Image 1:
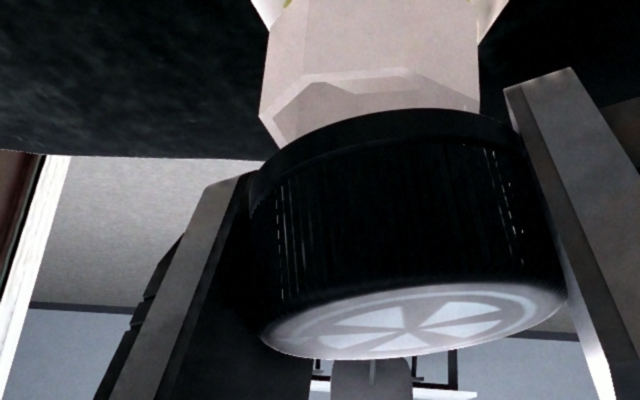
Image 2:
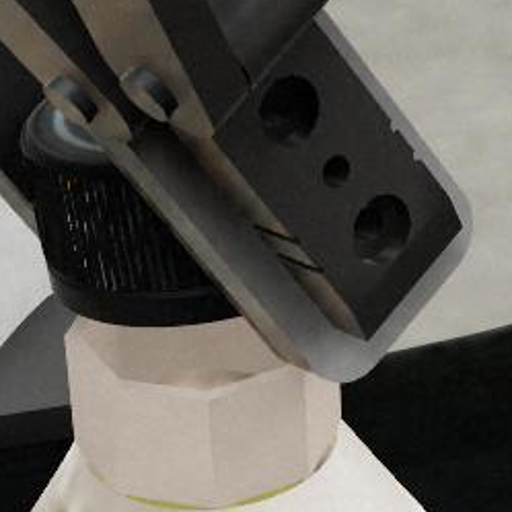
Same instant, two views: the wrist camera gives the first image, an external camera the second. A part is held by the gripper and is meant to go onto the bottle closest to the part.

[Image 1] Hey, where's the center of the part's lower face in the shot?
(387, 190)

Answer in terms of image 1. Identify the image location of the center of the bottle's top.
(370, 132)

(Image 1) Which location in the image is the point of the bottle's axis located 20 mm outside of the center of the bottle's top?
(363, 304)

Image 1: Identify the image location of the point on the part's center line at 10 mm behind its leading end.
(400, 272)

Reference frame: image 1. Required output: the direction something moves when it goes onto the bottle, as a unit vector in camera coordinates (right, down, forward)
[0.07, -0.92, 0.37]

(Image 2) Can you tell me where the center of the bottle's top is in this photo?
(200, 324)

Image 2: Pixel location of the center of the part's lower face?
(213, 252)

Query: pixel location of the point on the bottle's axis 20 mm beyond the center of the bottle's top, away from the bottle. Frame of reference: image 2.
(185, 144)

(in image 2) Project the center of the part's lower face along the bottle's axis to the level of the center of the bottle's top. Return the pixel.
(217, 307)

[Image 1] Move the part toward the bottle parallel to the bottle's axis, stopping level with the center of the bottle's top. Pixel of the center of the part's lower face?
(388, 142)

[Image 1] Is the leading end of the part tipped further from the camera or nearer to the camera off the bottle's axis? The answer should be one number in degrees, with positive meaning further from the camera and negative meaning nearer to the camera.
5

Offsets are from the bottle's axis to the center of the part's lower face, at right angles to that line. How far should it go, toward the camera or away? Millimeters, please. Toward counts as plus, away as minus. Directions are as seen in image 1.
+2 mm

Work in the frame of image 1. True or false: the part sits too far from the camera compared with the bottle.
True

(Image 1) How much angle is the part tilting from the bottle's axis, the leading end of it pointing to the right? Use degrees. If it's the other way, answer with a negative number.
-10

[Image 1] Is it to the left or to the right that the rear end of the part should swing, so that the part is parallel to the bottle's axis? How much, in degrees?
10° left
